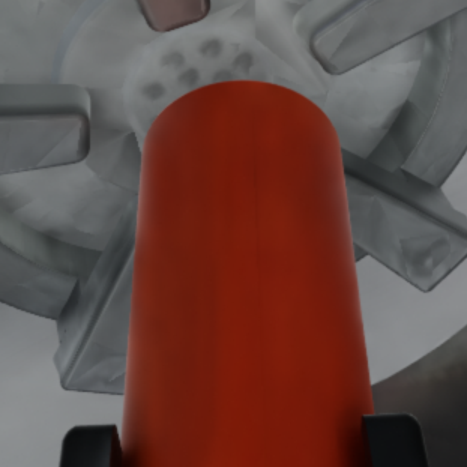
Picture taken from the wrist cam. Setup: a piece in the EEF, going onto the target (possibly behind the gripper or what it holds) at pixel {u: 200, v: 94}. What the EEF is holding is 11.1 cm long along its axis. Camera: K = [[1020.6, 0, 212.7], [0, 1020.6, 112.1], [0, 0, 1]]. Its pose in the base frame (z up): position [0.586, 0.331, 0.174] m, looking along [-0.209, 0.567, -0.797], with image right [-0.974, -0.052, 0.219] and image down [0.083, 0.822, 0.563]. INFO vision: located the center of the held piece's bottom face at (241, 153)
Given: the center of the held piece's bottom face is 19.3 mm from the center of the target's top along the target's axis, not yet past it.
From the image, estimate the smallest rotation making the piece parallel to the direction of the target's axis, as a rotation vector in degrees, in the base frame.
[5, -12, 0]

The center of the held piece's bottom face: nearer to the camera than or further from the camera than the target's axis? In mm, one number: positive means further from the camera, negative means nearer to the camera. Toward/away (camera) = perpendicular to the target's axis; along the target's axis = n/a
2

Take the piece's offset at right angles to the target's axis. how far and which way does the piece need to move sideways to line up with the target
3 mm left

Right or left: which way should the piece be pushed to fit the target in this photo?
It should be pushed to the left.

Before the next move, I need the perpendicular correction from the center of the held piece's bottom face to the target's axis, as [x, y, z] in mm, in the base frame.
[3.5, -0.5, 0.0]

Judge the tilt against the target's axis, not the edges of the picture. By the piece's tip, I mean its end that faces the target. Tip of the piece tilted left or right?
Right

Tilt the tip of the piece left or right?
Left

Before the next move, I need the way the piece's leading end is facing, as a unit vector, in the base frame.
[-0.22, -0.09, -0.97]

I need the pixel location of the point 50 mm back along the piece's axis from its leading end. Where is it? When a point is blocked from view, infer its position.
(247, 387)

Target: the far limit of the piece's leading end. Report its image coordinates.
(266, 219)

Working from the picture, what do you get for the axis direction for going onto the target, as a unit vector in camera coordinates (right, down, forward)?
[-0.22, -0.56, 0.80]

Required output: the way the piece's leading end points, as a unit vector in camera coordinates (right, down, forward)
[0.00, -0.64, 0.77]

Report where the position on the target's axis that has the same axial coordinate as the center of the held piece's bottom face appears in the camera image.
(222, 153)

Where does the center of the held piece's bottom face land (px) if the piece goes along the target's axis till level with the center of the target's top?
(217, 95)
